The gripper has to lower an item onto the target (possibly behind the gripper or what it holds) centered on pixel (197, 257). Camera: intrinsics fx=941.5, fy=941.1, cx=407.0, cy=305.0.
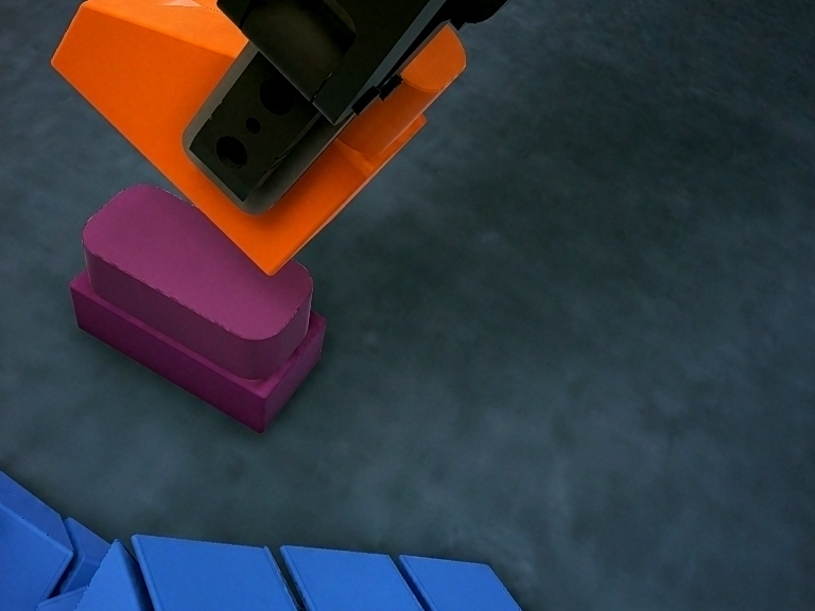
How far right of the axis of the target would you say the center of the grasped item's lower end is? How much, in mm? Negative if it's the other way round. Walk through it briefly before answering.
Leading end at (201, 145), target at (197, 257)
Gap along the axis ≈ 41.0 mm
Pushed straight on, it lands at (204, 261)
Its miss has a component of 6.2 px right
Scale that way ≈ 3.97 px/mm
Offset = 6.2 / 3.97 = 1.6 mm
Answer: +1.6

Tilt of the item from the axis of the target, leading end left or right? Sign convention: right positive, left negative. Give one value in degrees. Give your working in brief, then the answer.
Leading end at (201, 145)
10 mm back along its center line: (222, 117)
If it were straight, that would be at (200, 111)
The difference has a component of 21.6 px right
At about 4.73 px/mm, that's 21.6 / 4.73 = 4.6 mm
Its rear end leans asin(4.6 / 10) = 27° that way, so its leading end points left
Answer: -27

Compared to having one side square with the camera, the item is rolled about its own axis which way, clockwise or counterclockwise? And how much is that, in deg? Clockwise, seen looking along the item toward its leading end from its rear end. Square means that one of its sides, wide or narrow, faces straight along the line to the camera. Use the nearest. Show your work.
Across its leading end, its midline runs from (95, 41) to (304, 246)
Square to the camera, that would run from (77, 53) to (315, 230)
So it's rolled about 12° clockwise
Answer: Clockwise, 12 deg
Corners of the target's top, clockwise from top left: (65, 238), (138, 173), (327, 276), (264, 352)
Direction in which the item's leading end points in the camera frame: [-0.59, 0.50, 0.63]
